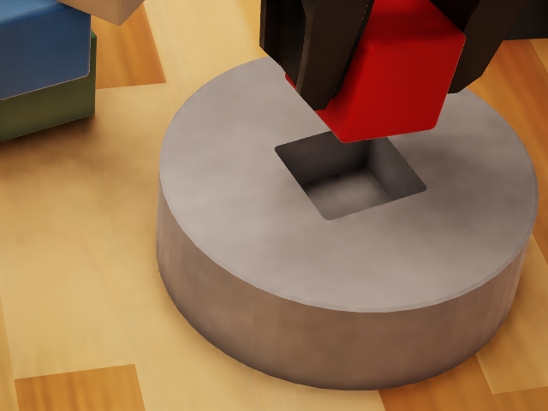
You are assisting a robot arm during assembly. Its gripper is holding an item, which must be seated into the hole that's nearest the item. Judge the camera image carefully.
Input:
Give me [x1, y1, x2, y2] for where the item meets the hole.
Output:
[180, 0, 520, 340]
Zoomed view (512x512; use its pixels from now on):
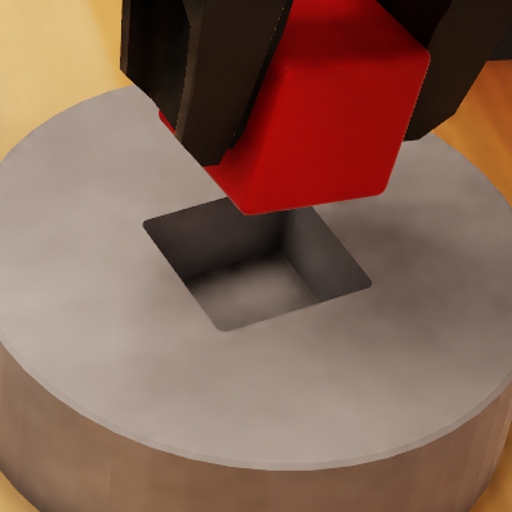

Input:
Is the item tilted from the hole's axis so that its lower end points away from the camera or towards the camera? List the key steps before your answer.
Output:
If it were straight, the item would be seen about 50° from end-on
It's seen about 58° from end-on
Its tail end leans 58 - 50 = 8° away from the camera, so its lower end points towards the camera
So: Towards

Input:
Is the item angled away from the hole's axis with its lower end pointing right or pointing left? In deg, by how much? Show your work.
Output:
Lower end at [269, 158]
20 mm back along its center line: [300, 59]
If it were straight, that would be at [283, 65]
The difference has a component of 15.3 px right
At about 6.13 px/mm, that's 15.3 / 6.13 = 2.5 mm
Its tail end leans asin(2.5 / 20) = 7° that way, so its lower end points left
So: Left, 7°

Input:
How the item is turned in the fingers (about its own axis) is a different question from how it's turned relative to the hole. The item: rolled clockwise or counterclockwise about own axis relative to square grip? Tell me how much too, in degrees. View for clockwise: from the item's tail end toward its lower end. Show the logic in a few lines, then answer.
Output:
Across its lower end, its midline runs from [196, 168] to [339, 148]
Square in the fingers, that would run from [194, 166] to [341, 150]
So it's rolled about 3° counterclockwise
So: Counterclockwise, 3°

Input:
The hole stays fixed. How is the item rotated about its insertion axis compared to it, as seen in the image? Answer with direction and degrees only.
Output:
counterclockwise 2 degrees

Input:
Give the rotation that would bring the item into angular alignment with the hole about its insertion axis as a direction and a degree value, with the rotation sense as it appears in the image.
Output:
clockwise 2 deg
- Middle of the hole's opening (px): [256, 253]
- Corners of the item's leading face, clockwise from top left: [153, 118], [294, 100], [386, 198], [242, 220]
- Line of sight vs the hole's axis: 47°
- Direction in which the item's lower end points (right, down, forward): [-0.22, 0.78, 0.59]
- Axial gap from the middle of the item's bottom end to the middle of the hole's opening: 21.8 mm
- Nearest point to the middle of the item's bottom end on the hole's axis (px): [271, 159]
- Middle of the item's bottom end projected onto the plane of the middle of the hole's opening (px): [254, 252]
